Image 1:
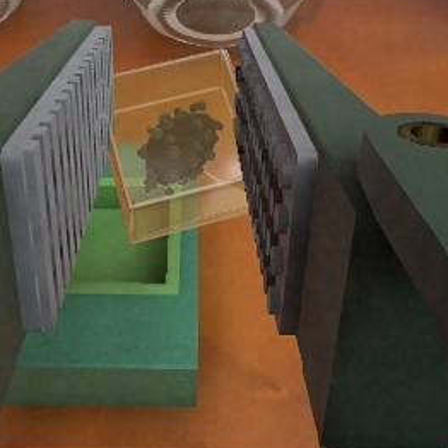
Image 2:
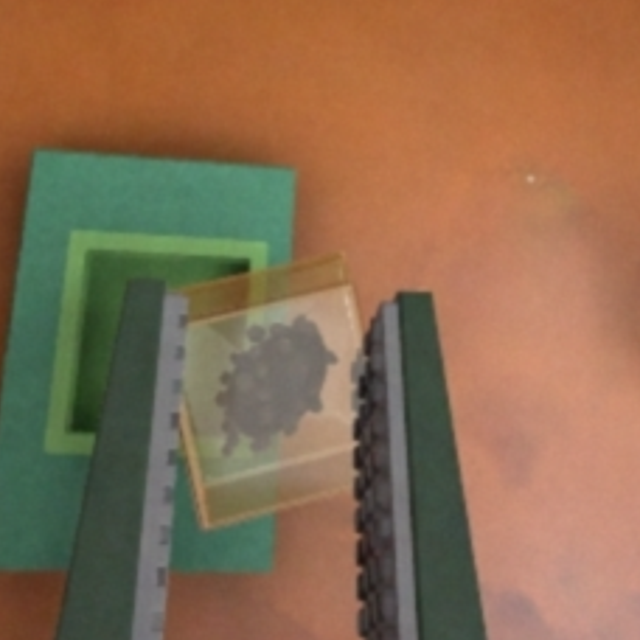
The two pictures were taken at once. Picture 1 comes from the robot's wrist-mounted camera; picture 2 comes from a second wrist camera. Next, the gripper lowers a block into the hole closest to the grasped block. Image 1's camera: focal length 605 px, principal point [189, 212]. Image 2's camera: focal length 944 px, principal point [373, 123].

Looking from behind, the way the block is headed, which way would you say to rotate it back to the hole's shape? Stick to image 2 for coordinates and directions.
Clockwise.

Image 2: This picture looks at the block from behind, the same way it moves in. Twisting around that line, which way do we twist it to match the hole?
Clockwise.

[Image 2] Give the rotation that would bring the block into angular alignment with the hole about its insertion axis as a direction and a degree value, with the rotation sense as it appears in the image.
clockwise 17 deg

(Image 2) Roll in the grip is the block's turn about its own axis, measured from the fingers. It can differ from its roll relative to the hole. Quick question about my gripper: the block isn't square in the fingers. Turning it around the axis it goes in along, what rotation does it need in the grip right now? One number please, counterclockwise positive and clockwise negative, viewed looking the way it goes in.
-16°

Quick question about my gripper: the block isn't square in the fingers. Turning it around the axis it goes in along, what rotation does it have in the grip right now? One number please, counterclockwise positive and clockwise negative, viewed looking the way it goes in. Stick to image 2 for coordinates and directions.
16°

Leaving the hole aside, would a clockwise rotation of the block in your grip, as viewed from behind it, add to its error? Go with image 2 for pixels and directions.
No

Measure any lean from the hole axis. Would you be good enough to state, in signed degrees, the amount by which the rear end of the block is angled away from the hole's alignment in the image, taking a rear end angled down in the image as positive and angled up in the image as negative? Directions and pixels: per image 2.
+20°

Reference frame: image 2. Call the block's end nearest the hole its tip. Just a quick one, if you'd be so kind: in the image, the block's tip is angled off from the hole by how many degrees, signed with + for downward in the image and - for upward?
-20°

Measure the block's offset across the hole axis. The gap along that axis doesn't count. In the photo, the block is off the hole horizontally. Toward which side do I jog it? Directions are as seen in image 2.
The left side

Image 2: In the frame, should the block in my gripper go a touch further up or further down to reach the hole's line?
up
